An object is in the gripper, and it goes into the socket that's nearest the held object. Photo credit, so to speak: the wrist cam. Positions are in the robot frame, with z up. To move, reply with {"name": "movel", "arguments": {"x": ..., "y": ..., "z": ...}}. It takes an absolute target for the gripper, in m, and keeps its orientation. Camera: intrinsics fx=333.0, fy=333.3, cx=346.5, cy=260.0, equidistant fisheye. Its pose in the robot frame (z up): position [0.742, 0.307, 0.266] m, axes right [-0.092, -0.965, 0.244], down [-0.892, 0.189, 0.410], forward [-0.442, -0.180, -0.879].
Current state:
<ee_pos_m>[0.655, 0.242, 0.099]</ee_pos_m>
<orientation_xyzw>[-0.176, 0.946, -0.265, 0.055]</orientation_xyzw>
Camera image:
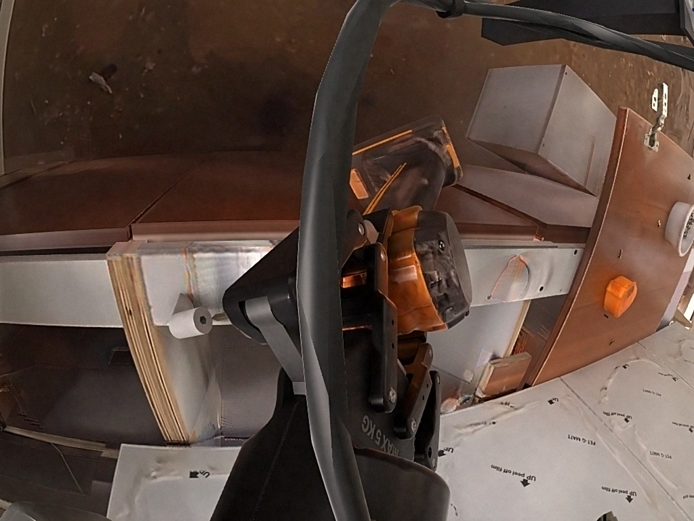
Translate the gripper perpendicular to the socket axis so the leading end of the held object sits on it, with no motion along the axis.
{"name": "movel", "arguments": {"x": 0.659, "y": 0.246, "z": 0.105}}
